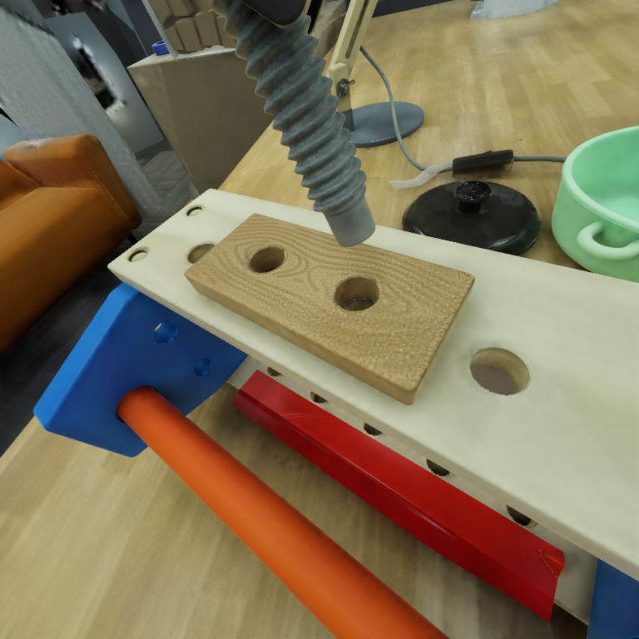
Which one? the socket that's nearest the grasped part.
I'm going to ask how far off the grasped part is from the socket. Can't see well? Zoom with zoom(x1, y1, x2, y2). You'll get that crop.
zoom(160, 70, 540, 450)
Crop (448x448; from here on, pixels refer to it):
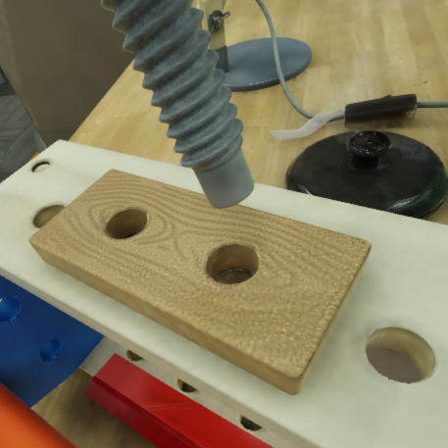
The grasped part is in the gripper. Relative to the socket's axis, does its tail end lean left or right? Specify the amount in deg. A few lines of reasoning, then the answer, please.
Lower end at (232, 195)
20 mm back along its center line: (181, 75)
If it were straight, that would be at (219, 68)
The difference has a component of 39.4 px left
At about 7.47 px/mm, that's 39.4 / 7.47 = 5.3 mm
Its tail end leans asin(5.3 / 20) = 15° that way, so its lower end points right
Final answer: left, 15 deg
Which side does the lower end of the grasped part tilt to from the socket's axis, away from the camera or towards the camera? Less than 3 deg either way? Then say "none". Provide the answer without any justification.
towards
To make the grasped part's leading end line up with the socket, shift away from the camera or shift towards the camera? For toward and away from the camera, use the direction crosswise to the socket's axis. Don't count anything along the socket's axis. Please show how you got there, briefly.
Lower end at (232, 195), socket at (232, 262)
Gap along the axis ≈ 25.2 mm
Pushed straight in, it lands at (241, 284)
Its miss has a component of 23.1 px towards the camera
Scale that way ≈ 3.18 px/mm
Offset = 23.1 / 3.18 = 7.3 mm
Final answer: away
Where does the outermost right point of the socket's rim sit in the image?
(259, 258)
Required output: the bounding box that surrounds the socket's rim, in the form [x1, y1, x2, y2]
[205, 242, 259, 283]
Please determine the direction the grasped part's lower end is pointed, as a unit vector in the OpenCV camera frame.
[0.44, 0.67, 0.60]
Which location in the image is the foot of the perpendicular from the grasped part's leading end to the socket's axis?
(220, 172)
